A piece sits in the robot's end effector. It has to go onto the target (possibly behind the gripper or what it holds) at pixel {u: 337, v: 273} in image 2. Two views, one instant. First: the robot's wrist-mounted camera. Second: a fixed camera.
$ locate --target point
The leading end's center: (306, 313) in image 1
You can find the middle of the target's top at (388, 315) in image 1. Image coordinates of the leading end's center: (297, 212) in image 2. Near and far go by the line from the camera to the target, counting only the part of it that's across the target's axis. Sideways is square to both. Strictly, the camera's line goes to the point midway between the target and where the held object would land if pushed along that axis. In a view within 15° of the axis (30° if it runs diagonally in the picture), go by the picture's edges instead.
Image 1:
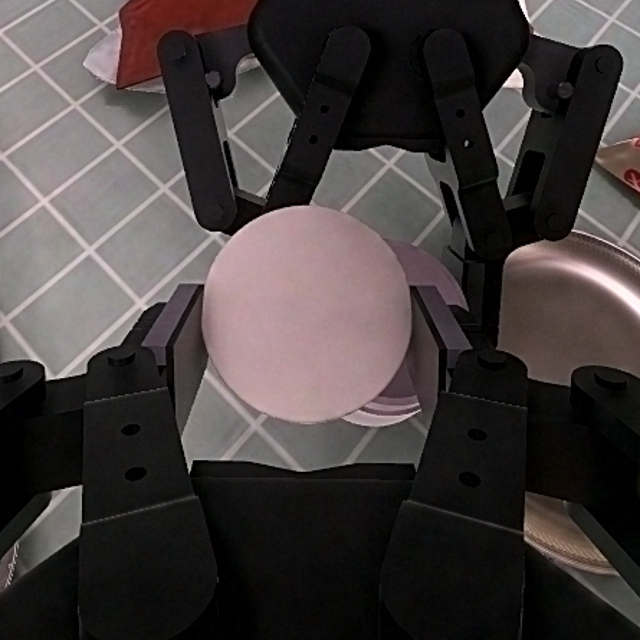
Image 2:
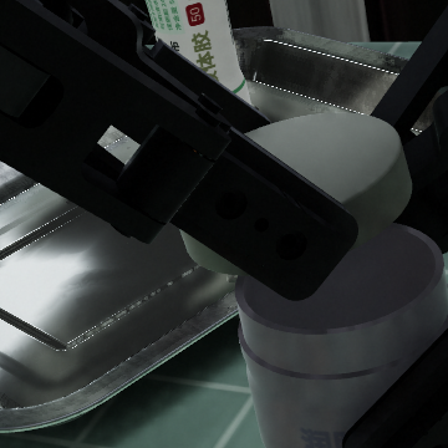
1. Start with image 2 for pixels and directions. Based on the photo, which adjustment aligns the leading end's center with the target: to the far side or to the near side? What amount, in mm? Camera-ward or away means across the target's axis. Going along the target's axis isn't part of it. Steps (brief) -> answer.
Image 2: leading end at (297, 212), target at (337, 273)
Image 1: leading end at (306, 313), target at (388, 315)
Let g be the gap along the axis, d the offset away from image 2's camera, and s the offset to the right in image 2
s ≈ -6.1 mm
In image 2 it looks 15.2 mm out along the axis: 0.85 g + 0.53 d + 0.01 s = 15.2
In image 1 it looks -17.5 mm across the axis (right is positive): -0.91 d - 0.41 s = -17.5
Solving: g = 4.2 mm, d = 22.0 mm
Answer: 22.0 mm to the near side
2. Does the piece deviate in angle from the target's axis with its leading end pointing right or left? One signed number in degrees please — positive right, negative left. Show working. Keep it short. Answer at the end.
Leading end at (297, 212)
10 mm back along its center line: (285, 173)
If it were straight, that would be at (290, 173)
The difference has a component of 4.2 px left
At about 4.51 px/mm, that's 4.2 / 4.51 = 0.9 mm
Its top leans asin(0.9 / 10) = 5° that way, so its leading end points right
Answer: 5
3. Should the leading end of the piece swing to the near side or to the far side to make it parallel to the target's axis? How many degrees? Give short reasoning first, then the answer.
If it were straight, the piece would be seen about 61° from end-on
It's seen about 64° from end-on
Its top leans 64 - 61 = 3° to the far side, so its leading end points to the near side
Answer: 3° to the far side
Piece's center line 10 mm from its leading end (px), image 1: (306, 305)
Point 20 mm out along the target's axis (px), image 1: (403, 294)
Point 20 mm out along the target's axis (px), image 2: (322, 192)
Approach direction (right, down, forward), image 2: [0.19, 0.84, 0.50]
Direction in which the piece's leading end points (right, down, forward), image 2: [0.28, 0.84, 0.46]
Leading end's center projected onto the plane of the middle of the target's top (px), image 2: (301, 228)
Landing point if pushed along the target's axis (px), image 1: (305, 317)
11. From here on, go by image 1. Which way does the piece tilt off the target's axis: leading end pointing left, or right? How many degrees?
1° right
